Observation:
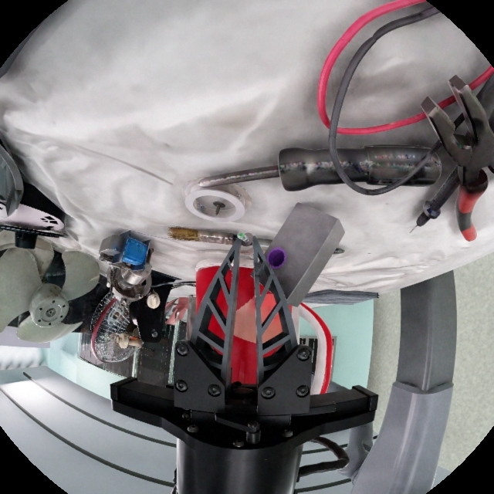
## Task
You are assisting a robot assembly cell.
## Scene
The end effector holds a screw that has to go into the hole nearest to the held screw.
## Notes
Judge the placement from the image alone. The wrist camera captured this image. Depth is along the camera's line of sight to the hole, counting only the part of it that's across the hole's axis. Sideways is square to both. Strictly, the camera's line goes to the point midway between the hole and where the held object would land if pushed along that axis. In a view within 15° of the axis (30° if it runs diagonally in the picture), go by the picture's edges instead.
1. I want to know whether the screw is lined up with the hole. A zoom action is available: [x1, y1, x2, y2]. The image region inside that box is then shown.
[200, 210, 300, 310]
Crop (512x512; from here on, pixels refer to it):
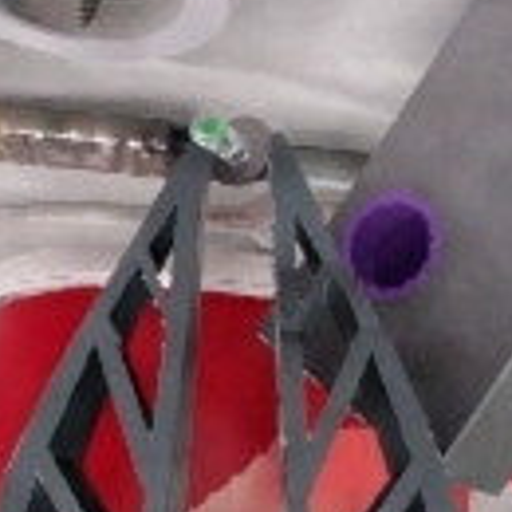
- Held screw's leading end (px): (249, 157)
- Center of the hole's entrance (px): (389, 245)
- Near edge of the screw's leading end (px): (273, 172)
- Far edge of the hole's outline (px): (357, 225)
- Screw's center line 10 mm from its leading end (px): (198, 124)
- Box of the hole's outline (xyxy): [350, 202, 430, 289]
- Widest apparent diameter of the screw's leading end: 71 px
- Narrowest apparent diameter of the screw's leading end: 55 px
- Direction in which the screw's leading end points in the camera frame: [0.54, 0.32, 0.78]
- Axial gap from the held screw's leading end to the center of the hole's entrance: 24.8 mm
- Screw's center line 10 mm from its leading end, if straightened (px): (195, 122)
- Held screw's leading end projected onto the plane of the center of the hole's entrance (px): (359, 227)
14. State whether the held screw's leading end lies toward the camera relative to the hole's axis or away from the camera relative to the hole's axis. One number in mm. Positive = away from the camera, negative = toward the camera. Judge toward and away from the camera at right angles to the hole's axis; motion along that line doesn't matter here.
+5.3
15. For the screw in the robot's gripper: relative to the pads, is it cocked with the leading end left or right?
Right
